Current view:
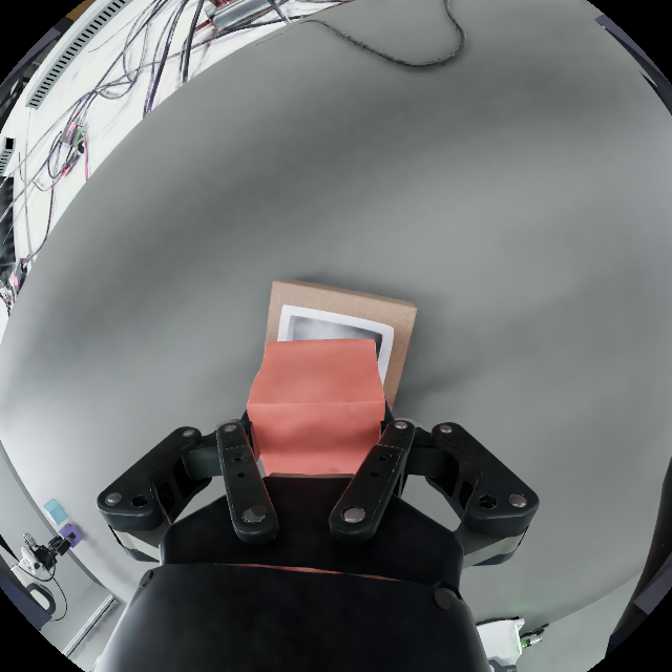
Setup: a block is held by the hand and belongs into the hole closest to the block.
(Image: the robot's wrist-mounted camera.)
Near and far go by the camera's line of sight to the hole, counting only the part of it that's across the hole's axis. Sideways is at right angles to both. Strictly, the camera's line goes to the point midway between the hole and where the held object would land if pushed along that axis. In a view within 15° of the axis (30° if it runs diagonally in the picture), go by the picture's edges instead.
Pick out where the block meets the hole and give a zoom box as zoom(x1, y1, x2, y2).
zoom(220, 230, 420, 430)
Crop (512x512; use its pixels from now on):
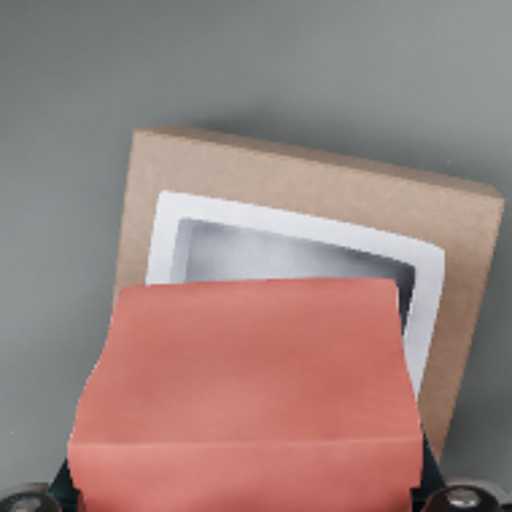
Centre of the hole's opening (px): (278, 347)
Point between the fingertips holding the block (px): (258, 455)
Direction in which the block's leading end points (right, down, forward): [-0.02, -0.44, 0.90]
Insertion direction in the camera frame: [0.17, -0.22, 0.96]
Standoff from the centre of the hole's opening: 20.5 mm
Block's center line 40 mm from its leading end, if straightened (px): (223, 460)
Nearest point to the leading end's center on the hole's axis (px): (262, 373)
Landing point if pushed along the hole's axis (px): (280, 359)
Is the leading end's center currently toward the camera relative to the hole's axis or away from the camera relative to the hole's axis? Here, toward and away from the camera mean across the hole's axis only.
Away
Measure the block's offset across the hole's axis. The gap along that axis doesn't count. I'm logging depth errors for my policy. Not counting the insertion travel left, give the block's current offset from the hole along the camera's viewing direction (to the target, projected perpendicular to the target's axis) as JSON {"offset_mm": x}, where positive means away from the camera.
{"offset_mm": 3.0}
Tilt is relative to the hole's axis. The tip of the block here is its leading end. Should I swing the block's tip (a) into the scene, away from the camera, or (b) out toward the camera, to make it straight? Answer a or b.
a
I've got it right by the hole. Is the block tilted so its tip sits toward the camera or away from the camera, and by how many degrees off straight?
Tip toward the camera, 7°
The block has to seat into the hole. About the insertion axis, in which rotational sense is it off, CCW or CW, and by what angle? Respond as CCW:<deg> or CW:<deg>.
CCW:10
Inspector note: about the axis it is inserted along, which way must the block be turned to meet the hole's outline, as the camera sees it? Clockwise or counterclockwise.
clockwise
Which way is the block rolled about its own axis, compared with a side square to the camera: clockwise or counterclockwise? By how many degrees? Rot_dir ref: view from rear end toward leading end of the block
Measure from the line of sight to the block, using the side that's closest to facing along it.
Counterclockwise, 4°
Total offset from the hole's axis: 3.7 mm
